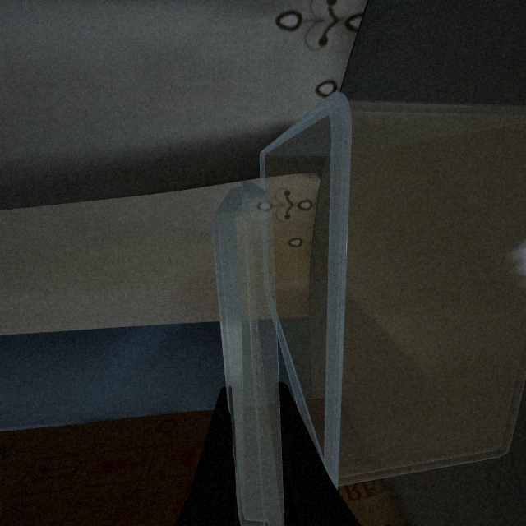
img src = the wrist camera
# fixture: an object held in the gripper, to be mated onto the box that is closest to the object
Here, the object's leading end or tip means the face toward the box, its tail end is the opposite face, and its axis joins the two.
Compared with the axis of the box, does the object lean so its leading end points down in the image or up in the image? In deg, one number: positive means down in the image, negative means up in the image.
0
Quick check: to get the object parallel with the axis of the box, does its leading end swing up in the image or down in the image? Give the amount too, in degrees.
0 deg
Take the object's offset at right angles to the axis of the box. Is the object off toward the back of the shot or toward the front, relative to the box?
Toward the back
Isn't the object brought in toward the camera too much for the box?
No
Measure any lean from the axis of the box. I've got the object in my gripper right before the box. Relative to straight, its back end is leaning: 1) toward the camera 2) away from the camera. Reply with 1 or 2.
2
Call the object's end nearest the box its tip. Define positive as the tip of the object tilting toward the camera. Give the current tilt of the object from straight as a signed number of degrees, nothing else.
2
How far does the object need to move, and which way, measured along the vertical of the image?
19.0 mm toward the top
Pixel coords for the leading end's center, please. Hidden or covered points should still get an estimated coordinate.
[259, 290]
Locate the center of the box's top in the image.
[277, 251]
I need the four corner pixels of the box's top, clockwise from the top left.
[259, 151], [335, 87], [325, 506], [264, 290]
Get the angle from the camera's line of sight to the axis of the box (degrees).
82 deg
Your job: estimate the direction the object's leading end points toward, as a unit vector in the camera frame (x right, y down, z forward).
[1.00, -0.07, 0.05]
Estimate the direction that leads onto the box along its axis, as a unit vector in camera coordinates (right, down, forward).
[0.99, -0.06, 0.08]
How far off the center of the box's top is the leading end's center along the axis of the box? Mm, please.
9.3 mm
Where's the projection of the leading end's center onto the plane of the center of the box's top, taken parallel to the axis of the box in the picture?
[277, 289]
